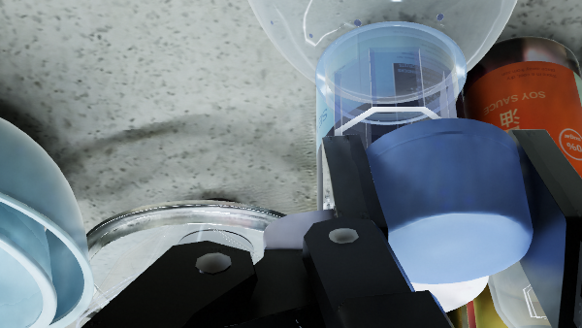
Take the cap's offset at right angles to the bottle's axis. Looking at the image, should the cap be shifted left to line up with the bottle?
Yes
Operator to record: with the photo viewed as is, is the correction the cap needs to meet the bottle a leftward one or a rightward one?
Leftward
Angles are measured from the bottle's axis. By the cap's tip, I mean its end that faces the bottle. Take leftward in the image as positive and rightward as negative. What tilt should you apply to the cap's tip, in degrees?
-2.3°
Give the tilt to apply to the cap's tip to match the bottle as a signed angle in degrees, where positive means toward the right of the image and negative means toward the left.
+2.3°
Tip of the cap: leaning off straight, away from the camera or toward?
Toward
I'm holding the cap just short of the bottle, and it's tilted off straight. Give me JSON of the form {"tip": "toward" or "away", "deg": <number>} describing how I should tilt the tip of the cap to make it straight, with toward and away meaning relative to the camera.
{"tip": "away", "deg": 3.9}
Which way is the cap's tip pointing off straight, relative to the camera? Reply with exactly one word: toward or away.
toward
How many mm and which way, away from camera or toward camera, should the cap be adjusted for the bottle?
2 mm toward the camera.
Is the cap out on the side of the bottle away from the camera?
Yes
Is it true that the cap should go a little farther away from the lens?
No
